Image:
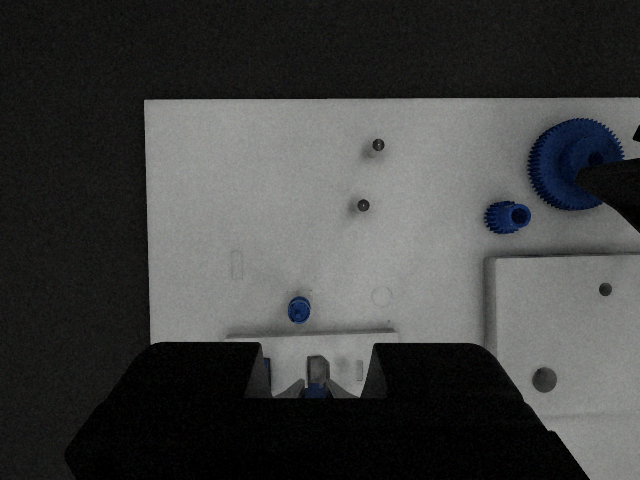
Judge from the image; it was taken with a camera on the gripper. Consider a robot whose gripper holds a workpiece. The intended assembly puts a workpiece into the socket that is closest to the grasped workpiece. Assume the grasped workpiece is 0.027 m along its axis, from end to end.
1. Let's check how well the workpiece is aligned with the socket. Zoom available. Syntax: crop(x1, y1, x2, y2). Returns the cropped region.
crop(260, 340, 360, 440)
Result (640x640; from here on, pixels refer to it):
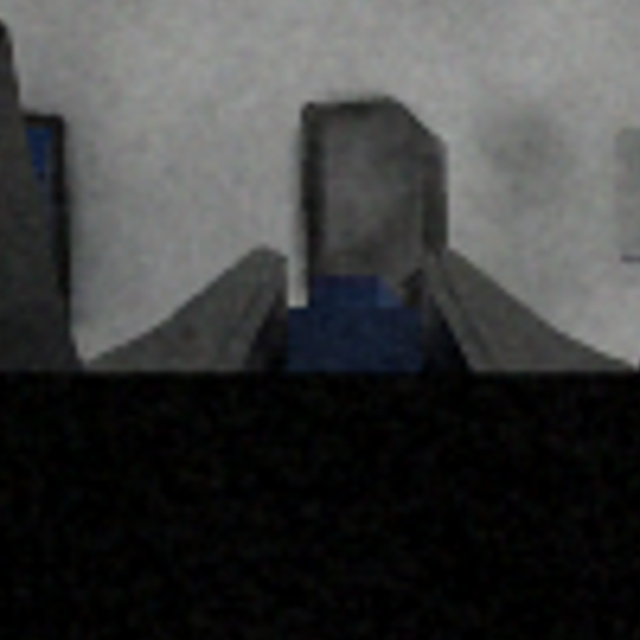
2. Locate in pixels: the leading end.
(357, 372)
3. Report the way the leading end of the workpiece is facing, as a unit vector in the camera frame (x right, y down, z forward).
[-0.02, 0.02, 1.00]
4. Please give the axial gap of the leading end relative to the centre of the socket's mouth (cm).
3.09 cm
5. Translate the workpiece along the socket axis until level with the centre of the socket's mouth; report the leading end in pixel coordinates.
(349, 213)
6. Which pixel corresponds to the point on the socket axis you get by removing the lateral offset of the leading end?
(388, 371)
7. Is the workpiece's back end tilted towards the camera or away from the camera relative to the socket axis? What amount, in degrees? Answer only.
towards, 2 degrees
